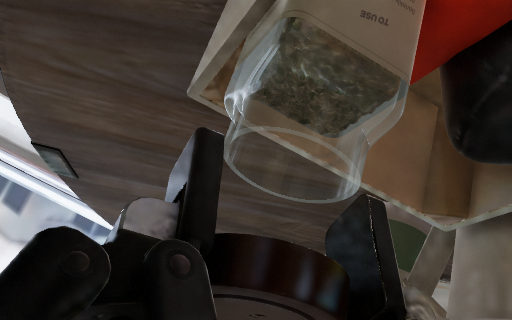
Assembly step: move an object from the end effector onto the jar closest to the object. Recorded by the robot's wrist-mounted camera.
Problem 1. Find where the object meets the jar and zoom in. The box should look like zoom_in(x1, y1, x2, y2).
zoom_in(90, 20, 390, 320)
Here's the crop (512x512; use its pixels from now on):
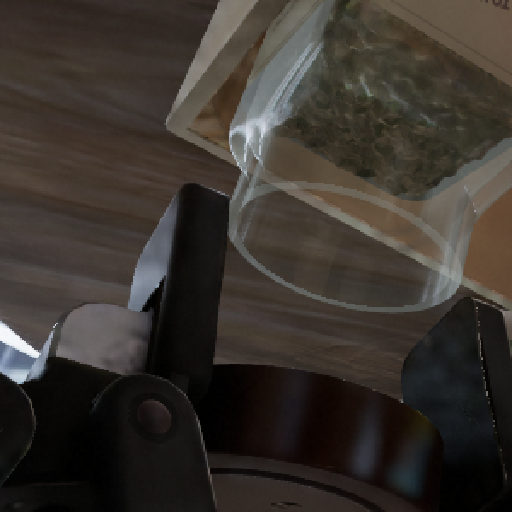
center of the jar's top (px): (340, 253)
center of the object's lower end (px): (295, 425)
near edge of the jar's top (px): (359, 190)
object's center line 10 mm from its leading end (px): (283, 490)
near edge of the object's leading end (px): (311, 370)
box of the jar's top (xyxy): [225, 181, 461, 312]
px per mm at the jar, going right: 6.3
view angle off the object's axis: 71 degrees
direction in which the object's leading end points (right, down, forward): [0.17, -0.85, 0.50]
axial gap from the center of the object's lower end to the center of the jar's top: 27 mm
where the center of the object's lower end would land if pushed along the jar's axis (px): (341, 270)
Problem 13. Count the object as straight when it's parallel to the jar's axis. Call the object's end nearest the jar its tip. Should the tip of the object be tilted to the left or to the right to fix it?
The tip should be tilted to the right.
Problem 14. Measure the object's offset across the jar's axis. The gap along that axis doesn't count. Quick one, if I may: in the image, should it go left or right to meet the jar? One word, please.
left
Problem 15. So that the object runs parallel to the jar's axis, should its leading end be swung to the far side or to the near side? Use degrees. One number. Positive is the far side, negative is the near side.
-2
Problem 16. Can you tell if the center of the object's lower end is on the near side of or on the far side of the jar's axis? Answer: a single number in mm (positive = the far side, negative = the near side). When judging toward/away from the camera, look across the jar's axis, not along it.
6
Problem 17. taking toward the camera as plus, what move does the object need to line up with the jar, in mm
+6 mm
